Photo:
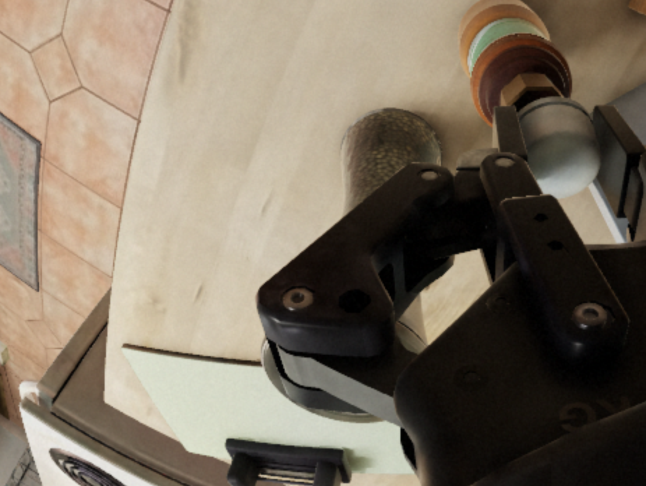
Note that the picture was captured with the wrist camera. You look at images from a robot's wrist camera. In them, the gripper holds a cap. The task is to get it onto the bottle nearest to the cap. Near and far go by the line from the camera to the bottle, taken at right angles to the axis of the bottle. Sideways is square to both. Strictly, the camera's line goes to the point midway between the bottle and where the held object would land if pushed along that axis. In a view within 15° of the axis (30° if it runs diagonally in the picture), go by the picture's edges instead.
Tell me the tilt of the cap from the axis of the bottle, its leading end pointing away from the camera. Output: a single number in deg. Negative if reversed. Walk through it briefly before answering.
If it were straight, the cap would be seen about 26° from end-on
It's seen about 36° from end-on
Its rear end leans 36 - 26 = 10° away from the camera, so its leading end points toward the camera
Answer: -10

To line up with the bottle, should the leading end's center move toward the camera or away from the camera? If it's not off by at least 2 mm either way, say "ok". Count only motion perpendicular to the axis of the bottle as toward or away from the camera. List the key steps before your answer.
Leading end at (550, 133), bottle at (537, 117)
Gap along the axis ≈ 9.0 mm
Pushed straight on, it lands at (545, 124)
Its miss has a component of 9.9 px away from the camera
Scale that way ≈ 2.53 px/mm
Offset = 9.9 / 2.53 = 3.9 mm
Answer: Toward

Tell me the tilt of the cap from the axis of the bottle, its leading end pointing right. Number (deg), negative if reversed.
7
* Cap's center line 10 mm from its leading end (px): (555, 150)
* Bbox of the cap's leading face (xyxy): [507, 96, 592, 167]
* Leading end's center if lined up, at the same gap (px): (541, 126)
